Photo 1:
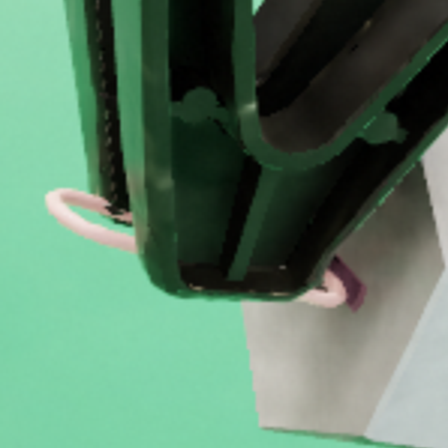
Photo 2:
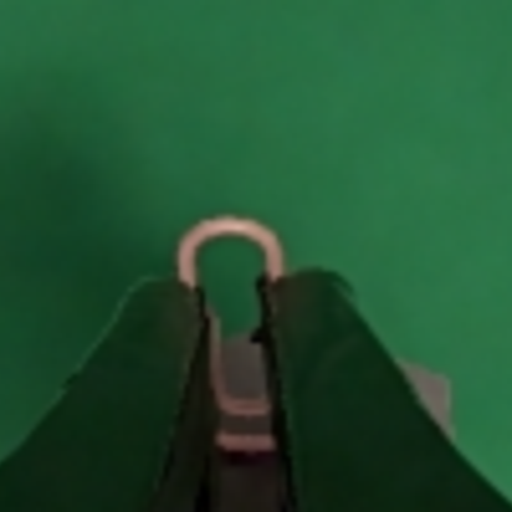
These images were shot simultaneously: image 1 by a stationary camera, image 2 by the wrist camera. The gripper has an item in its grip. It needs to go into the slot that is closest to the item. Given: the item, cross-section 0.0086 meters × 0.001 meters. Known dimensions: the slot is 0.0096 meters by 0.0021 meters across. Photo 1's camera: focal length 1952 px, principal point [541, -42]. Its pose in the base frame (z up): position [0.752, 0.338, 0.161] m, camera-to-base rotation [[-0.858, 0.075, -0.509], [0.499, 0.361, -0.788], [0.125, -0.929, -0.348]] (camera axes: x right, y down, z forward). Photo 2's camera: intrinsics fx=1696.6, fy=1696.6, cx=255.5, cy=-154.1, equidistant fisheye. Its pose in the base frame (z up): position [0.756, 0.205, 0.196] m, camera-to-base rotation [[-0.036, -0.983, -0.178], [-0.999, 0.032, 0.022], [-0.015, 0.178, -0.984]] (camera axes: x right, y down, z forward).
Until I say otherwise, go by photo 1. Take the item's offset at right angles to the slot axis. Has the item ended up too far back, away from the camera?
No
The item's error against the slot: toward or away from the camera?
Toward
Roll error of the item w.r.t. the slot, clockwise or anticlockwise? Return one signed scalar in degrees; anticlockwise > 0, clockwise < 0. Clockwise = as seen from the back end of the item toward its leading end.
+0.2
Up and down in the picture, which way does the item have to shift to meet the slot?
Up
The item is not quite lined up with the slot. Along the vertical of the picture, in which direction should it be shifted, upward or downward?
Upward
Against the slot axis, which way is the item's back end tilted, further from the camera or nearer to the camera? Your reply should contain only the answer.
nearer
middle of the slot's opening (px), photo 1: [333, 269]
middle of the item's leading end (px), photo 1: [341, 287]
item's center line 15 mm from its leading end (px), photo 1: [193, 244]
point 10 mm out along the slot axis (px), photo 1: [234, 248]
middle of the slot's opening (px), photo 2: [284, 454]
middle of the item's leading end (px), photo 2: [252, 448]
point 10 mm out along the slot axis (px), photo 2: [280, 375]
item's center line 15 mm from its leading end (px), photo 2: [244, 337]
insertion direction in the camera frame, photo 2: [0.04, 0.85, 0.52]
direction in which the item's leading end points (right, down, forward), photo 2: [0.04, 0.81, 0.59]
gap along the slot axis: 0.4 mm
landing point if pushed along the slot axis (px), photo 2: [252, 451]
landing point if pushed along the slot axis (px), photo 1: [344, 288]
